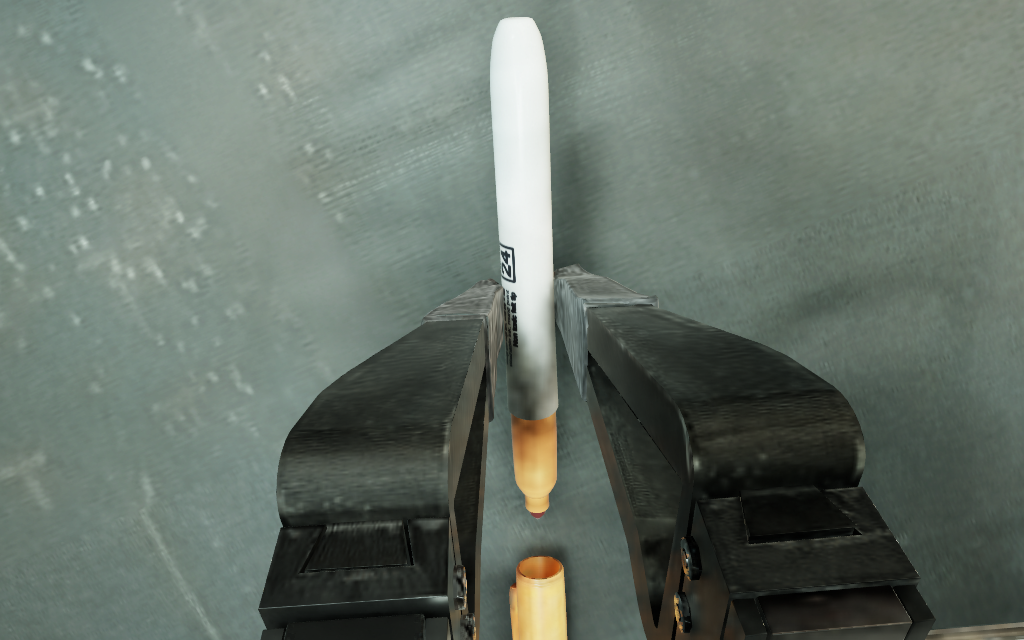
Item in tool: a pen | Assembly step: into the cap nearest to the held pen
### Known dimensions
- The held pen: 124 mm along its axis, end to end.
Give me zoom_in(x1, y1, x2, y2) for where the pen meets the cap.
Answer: zoom_in(450, 400, 660, 610)
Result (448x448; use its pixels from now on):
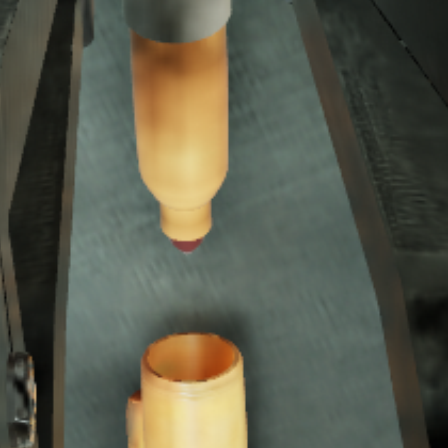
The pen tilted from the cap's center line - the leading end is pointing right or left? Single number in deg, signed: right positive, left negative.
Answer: -0.3
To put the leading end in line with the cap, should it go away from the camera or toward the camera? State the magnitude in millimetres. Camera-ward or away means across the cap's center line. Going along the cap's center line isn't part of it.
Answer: 0.2 mm away
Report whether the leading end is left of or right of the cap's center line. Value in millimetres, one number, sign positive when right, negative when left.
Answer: +0.2
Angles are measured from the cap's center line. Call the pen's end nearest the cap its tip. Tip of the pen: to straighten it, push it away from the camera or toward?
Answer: Toward
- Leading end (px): (187, 251)
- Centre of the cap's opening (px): (191, 356)
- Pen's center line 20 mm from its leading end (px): (181, 127)
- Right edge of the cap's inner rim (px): (234, 354)
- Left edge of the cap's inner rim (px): (147, 358)
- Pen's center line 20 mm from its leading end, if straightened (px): (179, 101)
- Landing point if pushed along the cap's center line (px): (192, 357)
